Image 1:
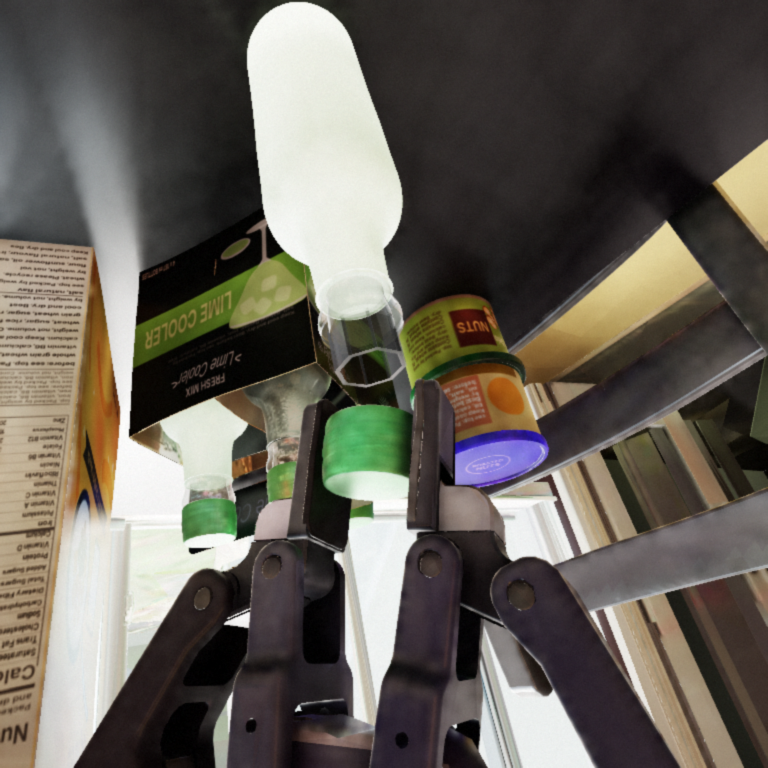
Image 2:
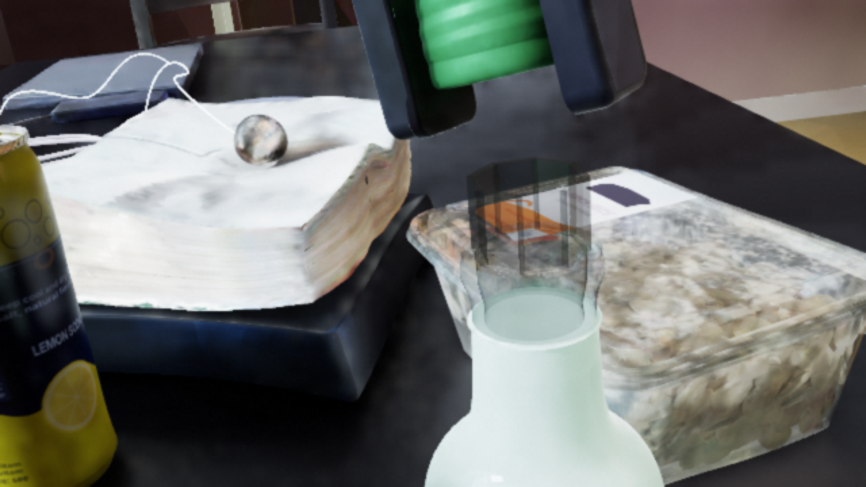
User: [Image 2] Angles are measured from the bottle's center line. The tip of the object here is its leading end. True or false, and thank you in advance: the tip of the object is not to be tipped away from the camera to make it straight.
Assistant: False
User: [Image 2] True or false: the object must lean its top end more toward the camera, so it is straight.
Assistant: True
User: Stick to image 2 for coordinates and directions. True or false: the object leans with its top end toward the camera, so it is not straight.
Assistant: False
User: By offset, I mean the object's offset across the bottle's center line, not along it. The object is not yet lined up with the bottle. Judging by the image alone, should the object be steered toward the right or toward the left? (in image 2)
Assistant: Toward the right
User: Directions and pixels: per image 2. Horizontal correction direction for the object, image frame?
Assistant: right
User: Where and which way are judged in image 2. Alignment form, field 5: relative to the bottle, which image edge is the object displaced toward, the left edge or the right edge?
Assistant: Left edge
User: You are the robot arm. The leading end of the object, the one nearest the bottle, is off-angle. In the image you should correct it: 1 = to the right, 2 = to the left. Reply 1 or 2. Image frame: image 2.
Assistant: 2
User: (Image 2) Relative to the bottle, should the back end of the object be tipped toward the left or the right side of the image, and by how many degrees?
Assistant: Toward the right side, 9 degrees
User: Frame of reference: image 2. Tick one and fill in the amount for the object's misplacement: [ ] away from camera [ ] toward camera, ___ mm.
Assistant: Away from camera, 2 mm
